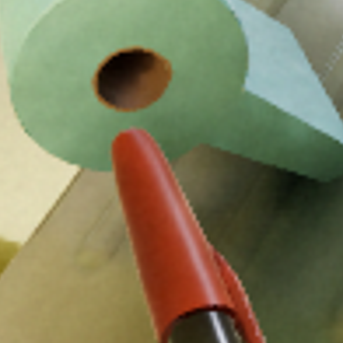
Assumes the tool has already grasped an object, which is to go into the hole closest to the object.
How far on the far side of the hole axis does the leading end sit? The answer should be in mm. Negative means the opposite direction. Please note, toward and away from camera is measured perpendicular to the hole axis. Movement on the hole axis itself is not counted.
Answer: 1.7
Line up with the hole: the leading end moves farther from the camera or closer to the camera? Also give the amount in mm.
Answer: closer, 1.7 mm
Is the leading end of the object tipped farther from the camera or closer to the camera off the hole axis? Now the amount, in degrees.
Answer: closer, 4°
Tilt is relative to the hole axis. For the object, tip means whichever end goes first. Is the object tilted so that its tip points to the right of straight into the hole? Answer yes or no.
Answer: no
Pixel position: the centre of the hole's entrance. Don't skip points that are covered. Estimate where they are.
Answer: (132, 79)
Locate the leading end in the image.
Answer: (131, 143)
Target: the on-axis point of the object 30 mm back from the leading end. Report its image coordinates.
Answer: (185, 292)
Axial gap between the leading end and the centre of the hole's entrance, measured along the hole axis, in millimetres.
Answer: 12.8 mm
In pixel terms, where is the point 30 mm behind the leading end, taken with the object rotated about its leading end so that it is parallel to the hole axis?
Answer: (174, 283)
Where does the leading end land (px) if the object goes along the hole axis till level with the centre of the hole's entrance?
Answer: (115, 94)
